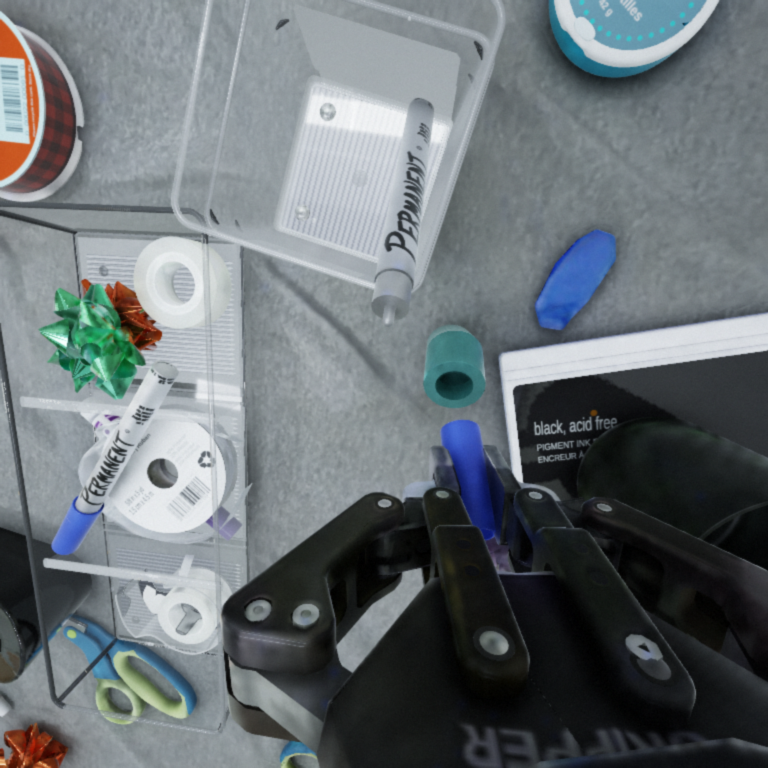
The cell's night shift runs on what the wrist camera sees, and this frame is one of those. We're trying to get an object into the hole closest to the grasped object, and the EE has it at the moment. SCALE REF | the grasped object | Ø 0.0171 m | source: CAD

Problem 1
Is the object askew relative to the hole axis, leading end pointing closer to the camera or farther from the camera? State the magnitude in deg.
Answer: Closer, 11°
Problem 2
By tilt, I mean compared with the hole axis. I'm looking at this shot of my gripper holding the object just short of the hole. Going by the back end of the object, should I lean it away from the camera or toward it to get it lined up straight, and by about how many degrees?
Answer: Toward the camera, 11°
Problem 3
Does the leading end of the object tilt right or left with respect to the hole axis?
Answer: Left
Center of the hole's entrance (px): (454, 386)
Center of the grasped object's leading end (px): (459, 430)
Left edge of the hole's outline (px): (435, 386)
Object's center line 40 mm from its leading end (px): (473, 521)
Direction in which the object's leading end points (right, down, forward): [-0.01, -0.77, 0.63]
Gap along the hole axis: 28 mm
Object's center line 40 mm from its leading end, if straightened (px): (460, 511)
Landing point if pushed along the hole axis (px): (459, 388)
